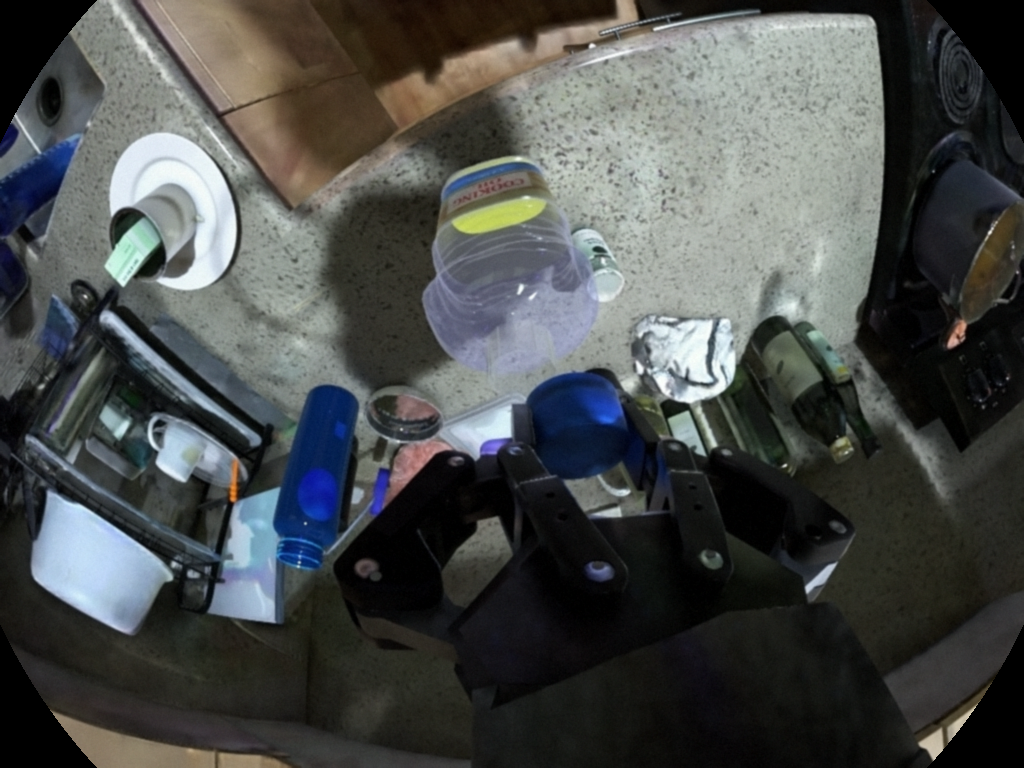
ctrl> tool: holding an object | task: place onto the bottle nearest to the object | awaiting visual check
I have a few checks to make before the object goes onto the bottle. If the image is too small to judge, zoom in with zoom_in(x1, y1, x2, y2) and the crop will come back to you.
zoom_in(460, 260, 720, 520)
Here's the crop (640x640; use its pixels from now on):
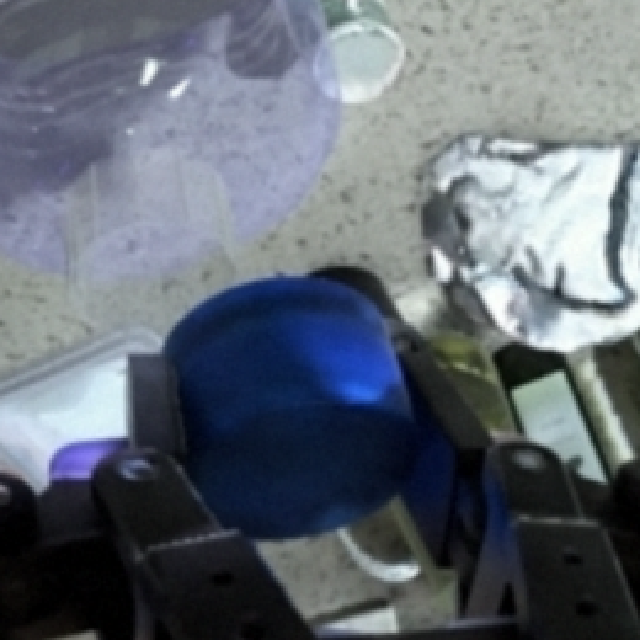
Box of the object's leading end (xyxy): [157, 272, 386, 423]
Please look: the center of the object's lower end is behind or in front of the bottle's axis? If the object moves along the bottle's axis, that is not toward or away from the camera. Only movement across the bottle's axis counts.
In front
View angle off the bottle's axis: 47°
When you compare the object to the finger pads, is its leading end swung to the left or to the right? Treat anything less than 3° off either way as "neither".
neither
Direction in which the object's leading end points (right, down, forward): [-0.05, -0.73, 0.68]
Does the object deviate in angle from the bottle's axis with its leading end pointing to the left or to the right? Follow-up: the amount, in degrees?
Right, 1°
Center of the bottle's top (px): (154, 284)
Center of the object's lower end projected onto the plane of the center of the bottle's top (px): (249, 245)
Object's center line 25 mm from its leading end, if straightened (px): (297, 473)
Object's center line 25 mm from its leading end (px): (295, 472)
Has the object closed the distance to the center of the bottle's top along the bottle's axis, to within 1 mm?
No
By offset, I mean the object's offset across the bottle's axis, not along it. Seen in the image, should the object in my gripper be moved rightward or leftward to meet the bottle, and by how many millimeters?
Leftward, 20.1 mm
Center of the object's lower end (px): (273, 354)
